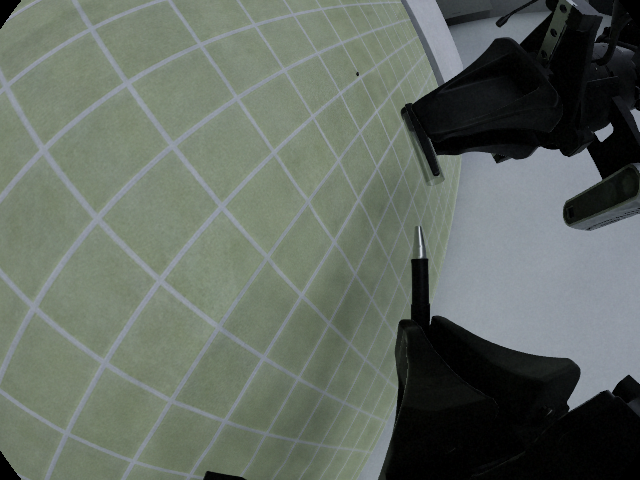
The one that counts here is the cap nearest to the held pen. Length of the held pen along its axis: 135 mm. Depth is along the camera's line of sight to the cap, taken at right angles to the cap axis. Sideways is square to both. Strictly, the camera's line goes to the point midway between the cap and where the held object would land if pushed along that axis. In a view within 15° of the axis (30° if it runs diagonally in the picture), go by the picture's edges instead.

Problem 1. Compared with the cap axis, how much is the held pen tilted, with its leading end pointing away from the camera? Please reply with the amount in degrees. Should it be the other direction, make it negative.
-2.4

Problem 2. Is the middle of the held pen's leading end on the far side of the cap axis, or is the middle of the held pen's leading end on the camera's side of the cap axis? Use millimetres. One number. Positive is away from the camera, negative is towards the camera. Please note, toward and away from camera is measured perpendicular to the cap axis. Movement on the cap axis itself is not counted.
4.2

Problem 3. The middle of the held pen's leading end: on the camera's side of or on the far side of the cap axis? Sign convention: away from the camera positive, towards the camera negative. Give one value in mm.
4.2

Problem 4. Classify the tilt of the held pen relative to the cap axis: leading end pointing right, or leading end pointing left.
right

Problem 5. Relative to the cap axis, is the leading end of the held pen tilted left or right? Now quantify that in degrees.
right, 11.0°
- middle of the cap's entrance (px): (435, 181)
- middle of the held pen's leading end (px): (417, 226)
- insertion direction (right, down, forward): [-0.17, -0.96, 0.22]
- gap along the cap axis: 17.3 mm
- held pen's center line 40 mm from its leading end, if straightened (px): (436, 309)
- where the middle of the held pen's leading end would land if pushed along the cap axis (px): (408, 192)
